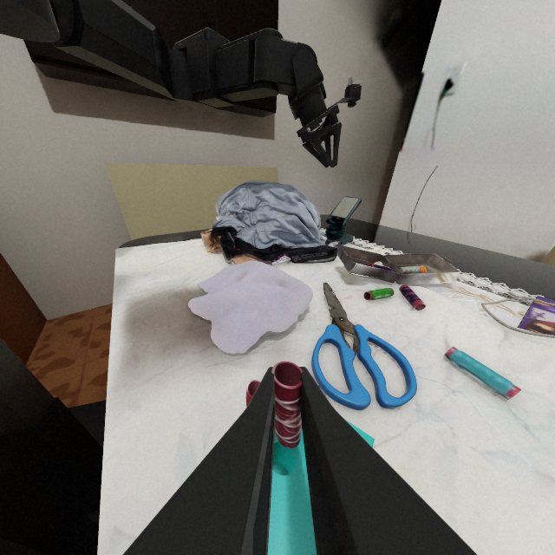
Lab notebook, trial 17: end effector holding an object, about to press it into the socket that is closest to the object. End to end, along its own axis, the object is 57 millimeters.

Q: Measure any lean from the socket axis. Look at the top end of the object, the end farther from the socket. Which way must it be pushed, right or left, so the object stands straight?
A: Right
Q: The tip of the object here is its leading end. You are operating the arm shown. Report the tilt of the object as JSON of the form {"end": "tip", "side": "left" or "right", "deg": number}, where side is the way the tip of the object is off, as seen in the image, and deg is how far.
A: {"end": "tip", "side": "right", "deg": 3}
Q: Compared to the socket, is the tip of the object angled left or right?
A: Right.
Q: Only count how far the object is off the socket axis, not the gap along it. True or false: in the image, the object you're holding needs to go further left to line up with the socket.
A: True
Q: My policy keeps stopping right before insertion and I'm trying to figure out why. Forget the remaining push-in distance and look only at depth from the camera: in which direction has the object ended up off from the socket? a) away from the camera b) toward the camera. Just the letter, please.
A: a
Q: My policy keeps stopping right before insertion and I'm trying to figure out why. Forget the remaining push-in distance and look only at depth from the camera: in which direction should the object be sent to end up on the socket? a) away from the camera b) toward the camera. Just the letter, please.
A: b
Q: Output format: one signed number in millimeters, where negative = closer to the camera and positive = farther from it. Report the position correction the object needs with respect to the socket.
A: -7.8
